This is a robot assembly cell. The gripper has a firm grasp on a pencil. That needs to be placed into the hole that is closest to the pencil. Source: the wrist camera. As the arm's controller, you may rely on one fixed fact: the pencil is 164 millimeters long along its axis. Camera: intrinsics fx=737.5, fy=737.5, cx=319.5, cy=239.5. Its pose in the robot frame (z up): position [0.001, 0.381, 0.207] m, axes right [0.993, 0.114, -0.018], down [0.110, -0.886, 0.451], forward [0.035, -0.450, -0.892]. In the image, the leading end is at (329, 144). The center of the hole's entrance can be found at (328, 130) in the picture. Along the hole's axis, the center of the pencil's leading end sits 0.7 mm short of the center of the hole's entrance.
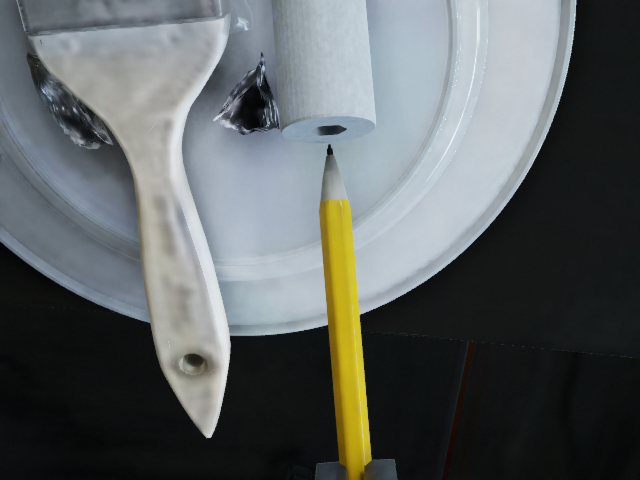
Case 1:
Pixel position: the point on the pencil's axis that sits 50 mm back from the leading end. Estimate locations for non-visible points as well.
(346, 355)
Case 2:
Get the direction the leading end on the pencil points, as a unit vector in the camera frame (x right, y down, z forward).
[-0.08, -1.00, 0.04]
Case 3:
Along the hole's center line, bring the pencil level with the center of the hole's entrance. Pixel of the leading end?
(329, 141)
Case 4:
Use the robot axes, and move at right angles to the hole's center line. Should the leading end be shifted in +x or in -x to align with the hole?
-x
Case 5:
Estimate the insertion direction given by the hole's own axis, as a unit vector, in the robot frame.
[-0.18, 0.81, -0.56]
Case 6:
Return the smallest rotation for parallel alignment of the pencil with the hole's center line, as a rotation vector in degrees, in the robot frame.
[-5, -1, 0]
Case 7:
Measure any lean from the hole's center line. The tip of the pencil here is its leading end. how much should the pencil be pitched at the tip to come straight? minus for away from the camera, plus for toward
-5°
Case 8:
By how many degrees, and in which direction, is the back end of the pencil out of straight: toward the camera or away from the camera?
5°, away from the camera
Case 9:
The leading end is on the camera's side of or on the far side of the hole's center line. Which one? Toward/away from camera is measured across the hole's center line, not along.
Far side
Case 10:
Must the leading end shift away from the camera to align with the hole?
No
